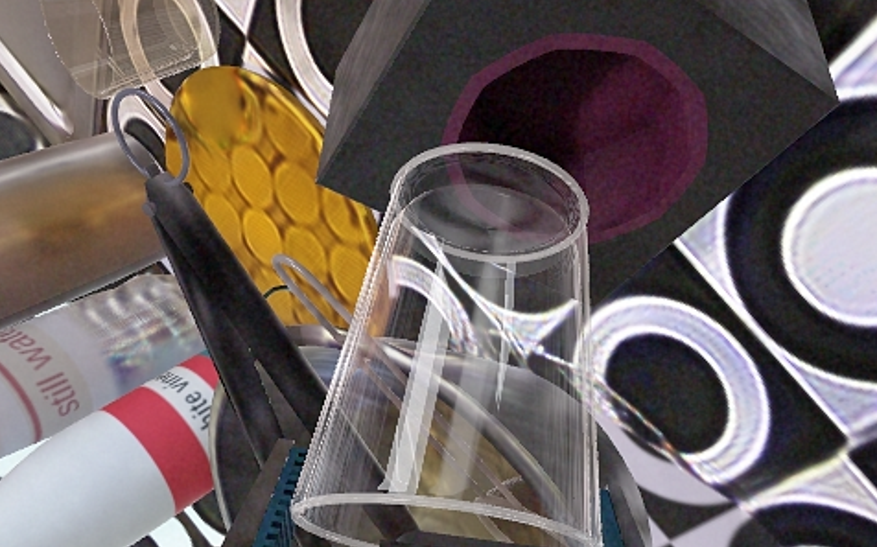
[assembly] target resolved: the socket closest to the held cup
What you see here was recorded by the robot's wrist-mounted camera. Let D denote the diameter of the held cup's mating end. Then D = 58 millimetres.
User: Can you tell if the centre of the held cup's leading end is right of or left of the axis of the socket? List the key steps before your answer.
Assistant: Leading end at x=489, y=206, socket at x=573, y=153
Gap along the axis ≈ 6.5 mm
Pushed straight in, it lands at x=489, y=188
Its miss has a component of 84.6 px left
Scale that way ≈ 3.86 px/mm
Offset = 84.6 / 3.86 = 21.9 mm
Final answer: left

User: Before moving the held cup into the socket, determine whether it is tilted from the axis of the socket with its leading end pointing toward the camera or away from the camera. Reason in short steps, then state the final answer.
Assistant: If it were straight, the held cup would be seen about 44° from end-on
It's seen about 56° from end-on
Its rear end leans 56 - 44 = 12° away from the camera, so its leading end points toward the camera
Final answer: toward

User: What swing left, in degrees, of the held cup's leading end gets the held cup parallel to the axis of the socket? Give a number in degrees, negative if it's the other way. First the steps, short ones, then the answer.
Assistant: Leading end at x=489, y=206
50 mm back along its center line: x=465, y=382
If it were straight, that would be at x=485, y=362
The difference has a component of 22.6 px left
At about 4.24 px/mm, that's 22.6 / 4.24 = 5.3 mm
Its rear end leans asin(5.3 / 50) = 6° that way, so its leading end points right
Final answer: +6

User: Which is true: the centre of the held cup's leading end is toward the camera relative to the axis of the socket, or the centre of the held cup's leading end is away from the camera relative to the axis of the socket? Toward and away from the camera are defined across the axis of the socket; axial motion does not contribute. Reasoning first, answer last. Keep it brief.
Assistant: Leading end at x=489, y=206, socket at x=573, y=153
Gap along the axis ≈ 6.5 mm
Pushed straight in, it lands at x=489, y=188
Its miss has a component of 32.0 px away from the camera
Scale that way ≈ 2.99 px/mm
Offset = 32.0 / 2.99 = 10.7 mm
Final answer: away
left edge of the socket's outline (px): x=456, y=157
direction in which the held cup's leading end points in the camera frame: [0.12, -0.93, 0.34]
